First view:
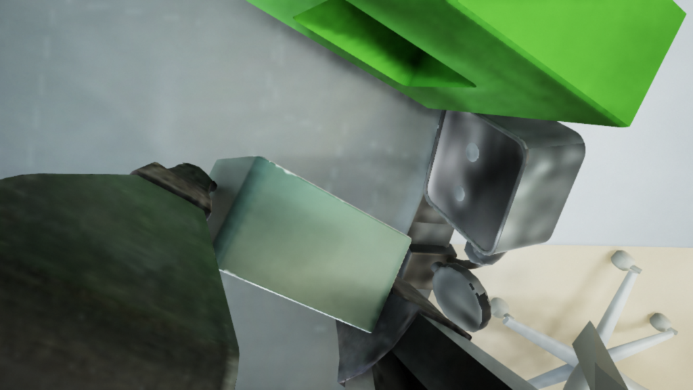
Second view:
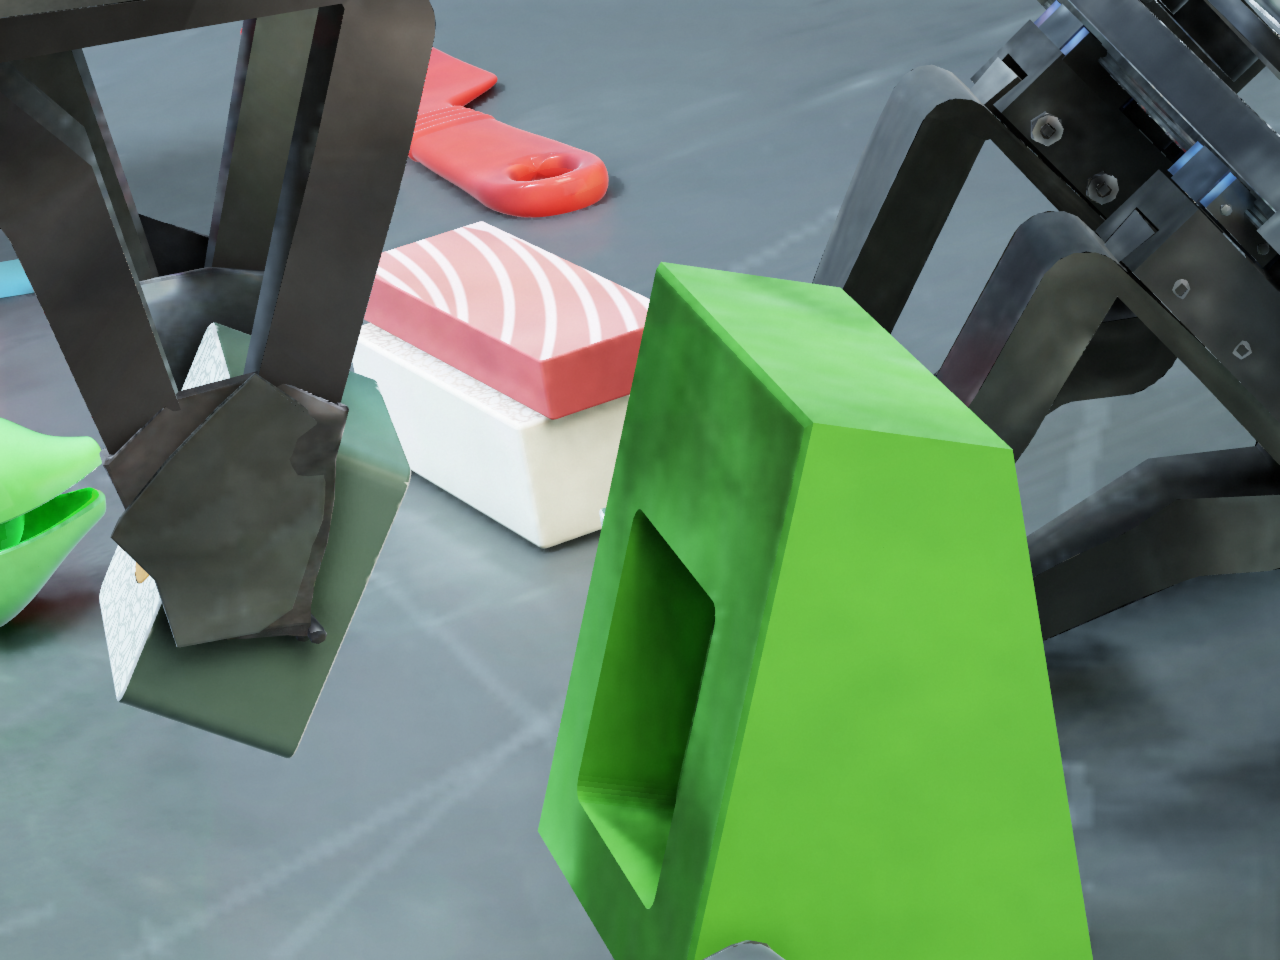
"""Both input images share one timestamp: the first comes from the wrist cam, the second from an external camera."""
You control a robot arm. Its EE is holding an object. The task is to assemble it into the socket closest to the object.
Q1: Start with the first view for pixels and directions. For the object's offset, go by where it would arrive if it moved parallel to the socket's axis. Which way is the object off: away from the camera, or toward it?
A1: toward

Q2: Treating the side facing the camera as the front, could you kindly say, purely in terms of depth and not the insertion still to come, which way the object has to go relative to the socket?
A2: Toward the back

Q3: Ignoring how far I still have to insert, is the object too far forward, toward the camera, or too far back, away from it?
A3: It's too far forward.

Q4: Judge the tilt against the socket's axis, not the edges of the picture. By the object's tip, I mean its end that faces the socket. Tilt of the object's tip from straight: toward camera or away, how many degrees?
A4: Away, 12°
